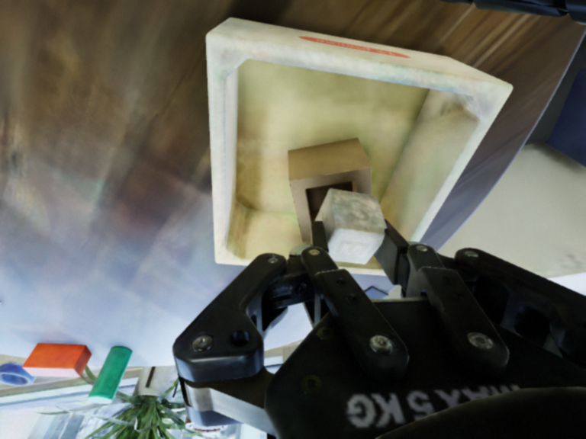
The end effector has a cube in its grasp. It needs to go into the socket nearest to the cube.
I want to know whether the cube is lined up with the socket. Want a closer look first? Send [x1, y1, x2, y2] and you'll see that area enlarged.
[270, 120, 410, 260]
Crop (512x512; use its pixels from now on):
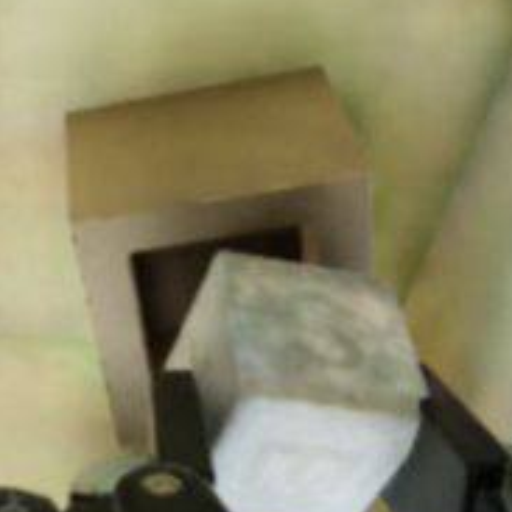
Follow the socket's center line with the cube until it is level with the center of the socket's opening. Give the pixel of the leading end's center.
(265, 303)
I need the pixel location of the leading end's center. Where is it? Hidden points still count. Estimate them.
(271, 325)
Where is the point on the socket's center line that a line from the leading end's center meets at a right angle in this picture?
(234, 333)
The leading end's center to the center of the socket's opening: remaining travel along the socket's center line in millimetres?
6.1 mm
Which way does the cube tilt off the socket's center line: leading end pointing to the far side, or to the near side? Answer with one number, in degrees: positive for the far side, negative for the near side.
-8
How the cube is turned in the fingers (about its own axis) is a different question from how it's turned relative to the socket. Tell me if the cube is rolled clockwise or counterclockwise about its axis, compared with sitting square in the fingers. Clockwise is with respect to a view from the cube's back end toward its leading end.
clockwise
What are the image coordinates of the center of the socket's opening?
(229, 312)
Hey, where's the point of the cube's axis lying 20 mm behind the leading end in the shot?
(290, 416)
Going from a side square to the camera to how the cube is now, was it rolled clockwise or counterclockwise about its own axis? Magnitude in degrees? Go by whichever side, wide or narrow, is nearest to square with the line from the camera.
clockwise, 30 degrees
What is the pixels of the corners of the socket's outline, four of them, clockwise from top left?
(125, 253), (318, 221), (324, 365), (152, 392)
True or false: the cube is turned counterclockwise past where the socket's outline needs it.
False
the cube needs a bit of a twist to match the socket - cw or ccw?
ccw
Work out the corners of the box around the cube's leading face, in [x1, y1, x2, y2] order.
[160, 246, 392, 391]
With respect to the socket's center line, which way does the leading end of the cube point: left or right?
right
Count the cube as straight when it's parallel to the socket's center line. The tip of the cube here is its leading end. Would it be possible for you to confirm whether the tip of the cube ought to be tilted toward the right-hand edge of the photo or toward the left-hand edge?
It ought to be tilted toward the left-hand edge.
